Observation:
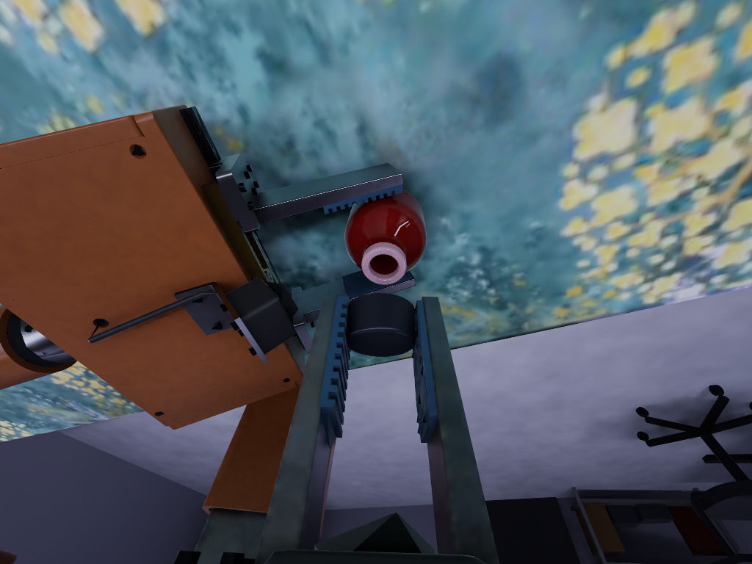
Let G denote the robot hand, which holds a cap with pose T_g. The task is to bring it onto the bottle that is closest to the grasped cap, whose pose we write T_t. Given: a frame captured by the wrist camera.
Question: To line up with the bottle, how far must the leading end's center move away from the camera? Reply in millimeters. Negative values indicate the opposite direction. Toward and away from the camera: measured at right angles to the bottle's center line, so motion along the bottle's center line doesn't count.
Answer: +3.1

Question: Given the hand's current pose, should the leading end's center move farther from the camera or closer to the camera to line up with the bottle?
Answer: Farther

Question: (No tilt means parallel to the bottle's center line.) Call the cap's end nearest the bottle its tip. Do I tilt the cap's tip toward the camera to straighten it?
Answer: No.
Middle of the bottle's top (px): (383, 267)
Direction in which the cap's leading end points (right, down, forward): [0.03, -0.82, 0.57]
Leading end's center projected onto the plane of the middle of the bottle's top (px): (383, 262)
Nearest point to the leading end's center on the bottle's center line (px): (380, 316)
